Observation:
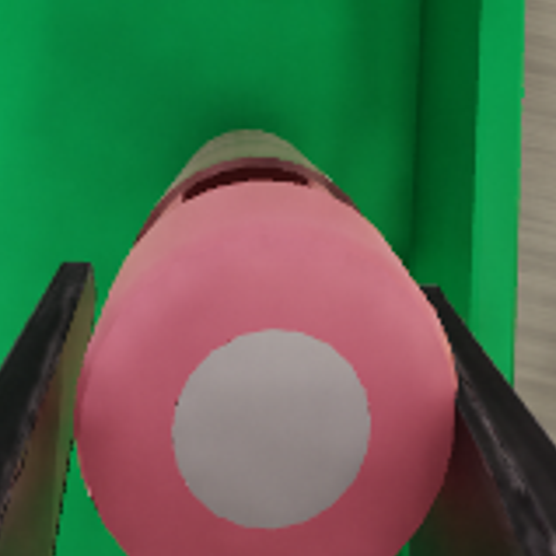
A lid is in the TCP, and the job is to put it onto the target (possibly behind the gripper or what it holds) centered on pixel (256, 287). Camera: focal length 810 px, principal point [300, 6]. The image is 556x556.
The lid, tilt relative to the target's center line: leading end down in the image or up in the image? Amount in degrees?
Up, 6°
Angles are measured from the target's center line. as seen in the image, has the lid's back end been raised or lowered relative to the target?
it's been lowered.
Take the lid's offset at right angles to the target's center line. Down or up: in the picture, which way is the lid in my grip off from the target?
down
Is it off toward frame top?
No
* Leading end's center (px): [261, 337]
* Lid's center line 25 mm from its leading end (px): [272, 428]
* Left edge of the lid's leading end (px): [101, 342]
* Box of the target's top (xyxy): [125, 157, 383, 423]
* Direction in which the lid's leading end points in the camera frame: [-0.10, 0.01, 1.00]
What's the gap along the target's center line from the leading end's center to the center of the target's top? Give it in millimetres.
Unclear from nearly end-on: probably 2 to 17 mm. A side view would help.
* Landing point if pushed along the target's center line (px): [258, 309]
